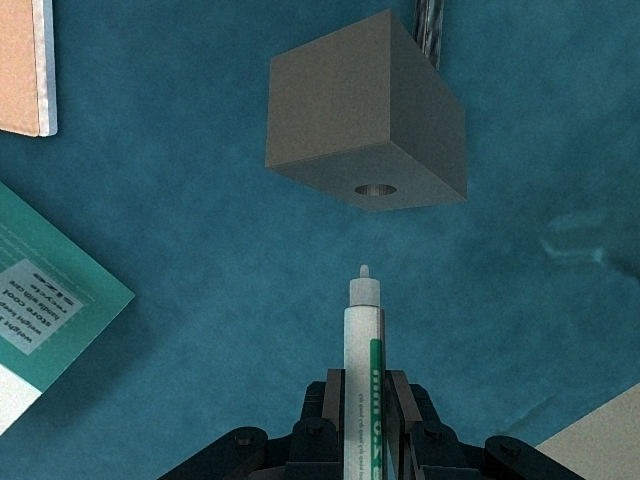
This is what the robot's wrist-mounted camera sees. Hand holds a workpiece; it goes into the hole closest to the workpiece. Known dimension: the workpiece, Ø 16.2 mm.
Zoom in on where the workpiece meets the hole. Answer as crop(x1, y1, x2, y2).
crop(200, 140, 480, 420)
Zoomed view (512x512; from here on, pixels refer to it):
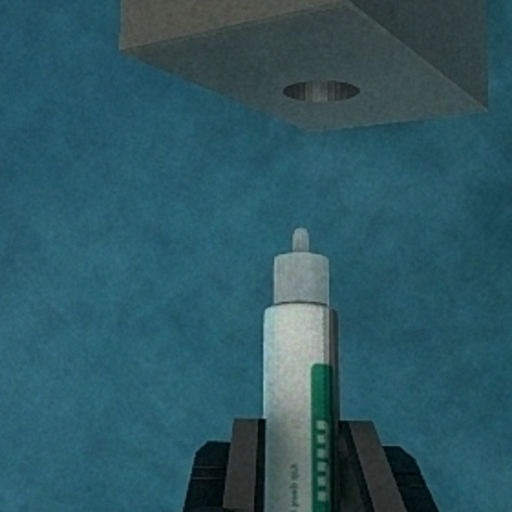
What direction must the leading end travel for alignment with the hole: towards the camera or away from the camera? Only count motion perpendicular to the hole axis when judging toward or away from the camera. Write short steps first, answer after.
Leading end at [300, 228], hole at [320, 91]
Gap along the axis ≈ 30.3 mm
Pushed straight in, it lands at [302, 100]
Its miss has a component of 8.9 px away from the camera
Scale that way ≈ 1.16 px/mm
Offset = 8.9 / 1.16 = 7.7 mm
=> towards
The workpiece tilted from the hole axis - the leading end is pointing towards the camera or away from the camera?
away
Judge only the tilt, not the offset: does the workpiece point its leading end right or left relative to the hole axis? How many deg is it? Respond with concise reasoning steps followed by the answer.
Leading end at [300, 228]
50 mm back along its center line: [301, 459]
If it were straight, that would be at [297, 454]
The difference has a component of 4.3 px right
At about 4.71 px/mm, that's 4.3 / 4.71 = 0.9 mm
Its back end leans asin(0.9 / 50) = 1° that way, so its leading end points left
=> 1° left
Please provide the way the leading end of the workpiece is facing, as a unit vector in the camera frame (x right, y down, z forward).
[0.03, -0.94, 0.35]
